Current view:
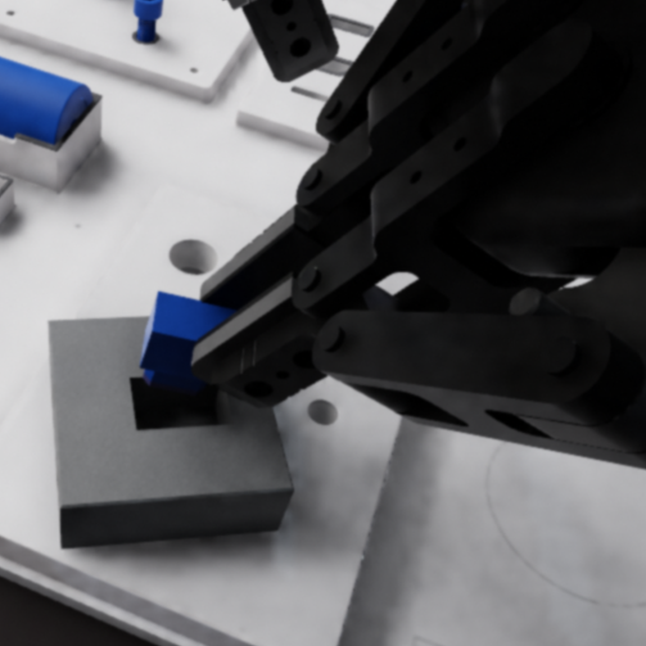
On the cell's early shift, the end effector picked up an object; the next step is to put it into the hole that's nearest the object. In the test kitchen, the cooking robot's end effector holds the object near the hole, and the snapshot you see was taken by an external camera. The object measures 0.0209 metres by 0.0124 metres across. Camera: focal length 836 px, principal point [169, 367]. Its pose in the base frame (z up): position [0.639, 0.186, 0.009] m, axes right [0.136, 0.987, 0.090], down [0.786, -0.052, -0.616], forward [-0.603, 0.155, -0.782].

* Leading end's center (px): [174, 378]
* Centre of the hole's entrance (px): [180, 400]
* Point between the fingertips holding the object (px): [243, 334]
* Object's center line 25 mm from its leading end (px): [196, 322]
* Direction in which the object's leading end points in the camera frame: [-0.21, 0.55, 0.81]
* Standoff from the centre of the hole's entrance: 3 mm
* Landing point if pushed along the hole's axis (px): [173, 385]
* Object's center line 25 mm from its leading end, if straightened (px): [183, 315]
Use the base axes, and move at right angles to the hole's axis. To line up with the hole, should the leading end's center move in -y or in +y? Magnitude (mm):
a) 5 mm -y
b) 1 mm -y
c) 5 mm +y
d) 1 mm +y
d
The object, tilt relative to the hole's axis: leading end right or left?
Left
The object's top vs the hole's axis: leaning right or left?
Right
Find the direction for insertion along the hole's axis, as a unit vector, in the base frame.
[0.00, 0.00, -1.00]
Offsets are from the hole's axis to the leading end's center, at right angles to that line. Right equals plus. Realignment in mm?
3 mm
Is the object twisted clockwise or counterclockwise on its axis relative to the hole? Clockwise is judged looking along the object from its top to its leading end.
Clockwise
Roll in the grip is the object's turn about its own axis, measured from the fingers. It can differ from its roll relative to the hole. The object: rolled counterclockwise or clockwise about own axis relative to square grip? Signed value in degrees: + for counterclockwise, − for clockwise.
0
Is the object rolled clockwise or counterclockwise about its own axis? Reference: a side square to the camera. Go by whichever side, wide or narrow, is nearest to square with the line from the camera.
Counterclockwise
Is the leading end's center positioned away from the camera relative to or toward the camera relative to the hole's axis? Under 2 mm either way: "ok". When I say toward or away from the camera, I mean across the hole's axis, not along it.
Away
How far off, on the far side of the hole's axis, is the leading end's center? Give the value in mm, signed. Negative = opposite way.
5
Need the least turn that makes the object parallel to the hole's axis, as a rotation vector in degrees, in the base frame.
[7, -5, 0]
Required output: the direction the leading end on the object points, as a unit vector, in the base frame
[-0.09, -0.11, -0.99]
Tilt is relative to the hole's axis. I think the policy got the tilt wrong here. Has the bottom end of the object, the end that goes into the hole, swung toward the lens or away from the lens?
away
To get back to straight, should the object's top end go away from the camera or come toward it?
Away
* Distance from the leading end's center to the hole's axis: 5 mm
